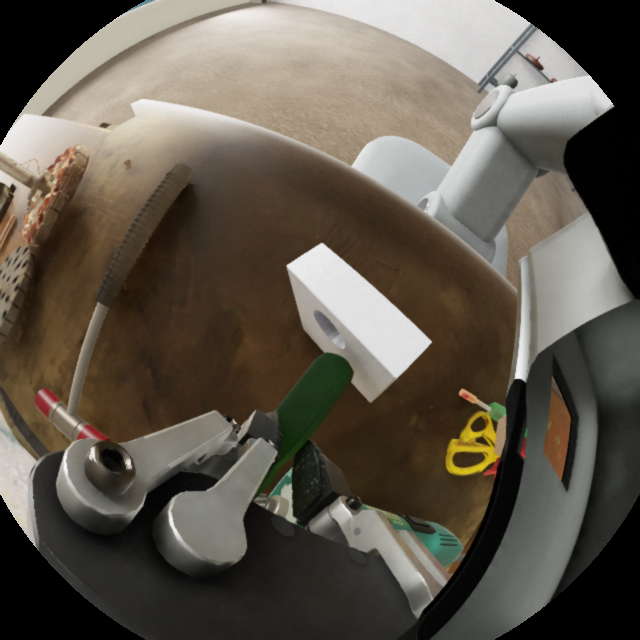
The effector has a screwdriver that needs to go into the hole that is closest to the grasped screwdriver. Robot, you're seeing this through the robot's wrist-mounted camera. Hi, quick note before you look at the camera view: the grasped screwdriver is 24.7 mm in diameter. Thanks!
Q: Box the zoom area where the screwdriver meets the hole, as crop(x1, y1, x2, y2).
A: crop(230, 270, 420, 460)
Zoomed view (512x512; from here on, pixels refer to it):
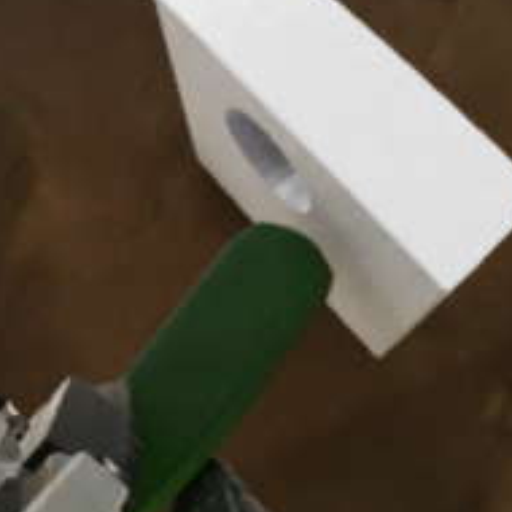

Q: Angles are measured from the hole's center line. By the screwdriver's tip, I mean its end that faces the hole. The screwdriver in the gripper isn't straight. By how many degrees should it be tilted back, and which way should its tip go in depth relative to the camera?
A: 11.2°, tip toward the camera

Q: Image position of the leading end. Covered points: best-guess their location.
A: [300, 245]

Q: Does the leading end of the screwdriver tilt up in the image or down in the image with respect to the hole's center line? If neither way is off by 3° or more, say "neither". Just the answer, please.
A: Up

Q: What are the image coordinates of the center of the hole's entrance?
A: [266, 160]

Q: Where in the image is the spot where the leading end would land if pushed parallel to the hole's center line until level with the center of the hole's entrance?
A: [319, 229]

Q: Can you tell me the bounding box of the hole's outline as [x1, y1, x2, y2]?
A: [224, 106, 310, 212]

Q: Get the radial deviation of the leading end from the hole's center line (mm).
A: 19.0 mm
